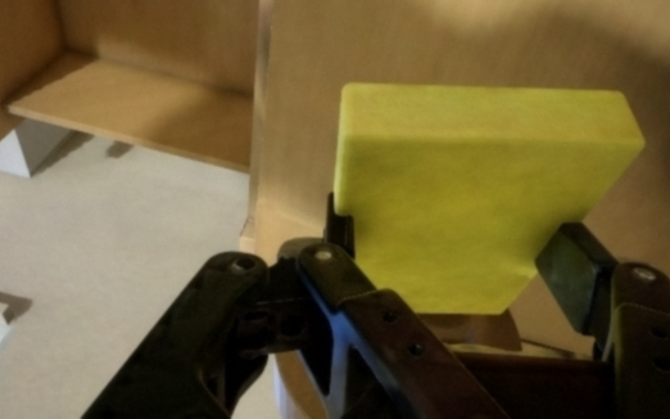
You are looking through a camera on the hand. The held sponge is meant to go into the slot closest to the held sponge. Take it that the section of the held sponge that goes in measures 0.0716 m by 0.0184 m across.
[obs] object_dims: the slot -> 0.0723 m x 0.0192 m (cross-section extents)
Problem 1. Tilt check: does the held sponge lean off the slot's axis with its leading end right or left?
left

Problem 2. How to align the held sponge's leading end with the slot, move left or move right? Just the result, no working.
left

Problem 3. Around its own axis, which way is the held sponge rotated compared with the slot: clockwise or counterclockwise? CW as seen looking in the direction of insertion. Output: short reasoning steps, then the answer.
Across its leading end, its midline runs from [327, 292] to [498, 294]
Matched to the slot, that would run from [329, 275] to [500, 312]
So it's rolled about 12° counterclockwise
So: counterclockwise

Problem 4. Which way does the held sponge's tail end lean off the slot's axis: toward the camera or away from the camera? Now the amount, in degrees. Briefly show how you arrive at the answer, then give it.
Leading end at [413, 293]
50 mm back along its center line: [438, 235]
If it were straight, that would be at [436, 209]
The difference has a component of 22.2 px toward the camera
At about 2.11 px/mm, that's 22.2 / 2.11 = 10.5 mm
Its tail end leans asin(10.5 / 50) = 12° that way, so its leading end points away from the camera
So: toward, 12°

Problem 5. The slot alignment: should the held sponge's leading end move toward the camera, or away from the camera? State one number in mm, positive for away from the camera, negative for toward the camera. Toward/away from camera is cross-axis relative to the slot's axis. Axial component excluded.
+8.0

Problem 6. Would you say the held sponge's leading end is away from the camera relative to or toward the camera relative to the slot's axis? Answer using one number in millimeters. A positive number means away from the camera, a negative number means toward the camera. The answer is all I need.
-8.0

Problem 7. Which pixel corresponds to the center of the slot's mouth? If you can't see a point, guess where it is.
[398, 329]

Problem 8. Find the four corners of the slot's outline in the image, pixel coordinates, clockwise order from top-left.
[328, 297], [474, 327], [473, 364], [319, 331]

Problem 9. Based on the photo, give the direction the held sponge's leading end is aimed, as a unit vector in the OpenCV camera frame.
[-0.05, 0.59, 0.81]

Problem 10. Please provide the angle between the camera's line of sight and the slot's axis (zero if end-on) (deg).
32°

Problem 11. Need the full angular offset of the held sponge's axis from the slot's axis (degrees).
13°
